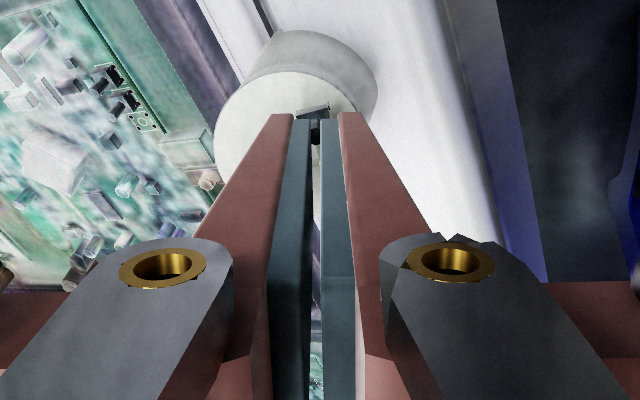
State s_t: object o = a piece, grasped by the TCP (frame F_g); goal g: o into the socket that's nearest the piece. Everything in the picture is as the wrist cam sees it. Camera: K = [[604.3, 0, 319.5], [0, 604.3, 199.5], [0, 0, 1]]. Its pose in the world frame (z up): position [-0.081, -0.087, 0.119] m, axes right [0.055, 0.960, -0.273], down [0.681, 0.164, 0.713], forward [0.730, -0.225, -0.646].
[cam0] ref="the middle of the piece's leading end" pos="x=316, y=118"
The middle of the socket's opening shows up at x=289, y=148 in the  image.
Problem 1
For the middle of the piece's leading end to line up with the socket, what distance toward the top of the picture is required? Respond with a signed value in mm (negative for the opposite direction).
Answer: -6.3

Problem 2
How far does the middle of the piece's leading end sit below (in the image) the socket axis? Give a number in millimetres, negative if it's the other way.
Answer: -6.3

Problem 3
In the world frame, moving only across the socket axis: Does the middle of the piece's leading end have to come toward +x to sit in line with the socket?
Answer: Yes

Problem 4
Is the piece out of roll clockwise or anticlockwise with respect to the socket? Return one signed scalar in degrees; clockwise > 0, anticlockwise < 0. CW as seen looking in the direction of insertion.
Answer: -1

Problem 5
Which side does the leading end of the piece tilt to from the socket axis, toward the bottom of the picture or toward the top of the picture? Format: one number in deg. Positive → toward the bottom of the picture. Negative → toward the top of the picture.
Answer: -6

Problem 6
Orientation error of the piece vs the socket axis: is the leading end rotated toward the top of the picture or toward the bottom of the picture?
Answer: Up

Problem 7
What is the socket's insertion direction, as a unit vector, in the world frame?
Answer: [0.48, -0.25, -0.84]

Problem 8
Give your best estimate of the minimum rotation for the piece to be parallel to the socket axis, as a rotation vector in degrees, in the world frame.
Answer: [1, -6, 2]

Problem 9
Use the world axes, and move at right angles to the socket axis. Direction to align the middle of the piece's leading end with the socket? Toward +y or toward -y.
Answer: -y

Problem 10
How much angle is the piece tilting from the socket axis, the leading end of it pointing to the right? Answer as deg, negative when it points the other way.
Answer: -1

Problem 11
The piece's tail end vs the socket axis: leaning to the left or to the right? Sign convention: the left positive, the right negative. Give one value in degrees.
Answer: -1

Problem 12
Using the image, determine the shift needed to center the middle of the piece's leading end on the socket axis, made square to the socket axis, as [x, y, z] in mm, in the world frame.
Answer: [5.3, -4.6, 4.3]

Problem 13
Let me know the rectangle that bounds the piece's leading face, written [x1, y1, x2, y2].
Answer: [295, 101, 336, 136]

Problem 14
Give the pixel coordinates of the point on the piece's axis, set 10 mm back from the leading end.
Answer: x=315, y=135

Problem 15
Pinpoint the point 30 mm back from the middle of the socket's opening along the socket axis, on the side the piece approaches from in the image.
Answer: x=277, y=196

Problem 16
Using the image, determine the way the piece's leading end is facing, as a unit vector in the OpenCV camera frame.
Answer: [0.00, -0.41, 0.91]

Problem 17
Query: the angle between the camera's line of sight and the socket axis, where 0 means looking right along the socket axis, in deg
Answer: 14

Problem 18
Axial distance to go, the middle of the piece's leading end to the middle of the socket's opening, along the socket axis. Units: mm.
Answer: Unclear from nearly end-on: probably 0 to 6 mm. A look from the side would help.

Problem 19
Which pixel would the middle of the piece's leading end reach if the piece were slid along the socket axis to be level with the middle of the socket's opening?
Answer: x=316, y=117

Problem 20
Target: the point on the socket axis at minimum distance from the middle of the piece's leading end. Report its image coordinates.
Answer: x=289, y=151

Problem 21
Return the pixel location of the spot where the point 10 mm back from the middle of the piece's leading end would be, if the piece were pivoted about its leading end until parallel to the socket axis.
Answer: x=314, y=129
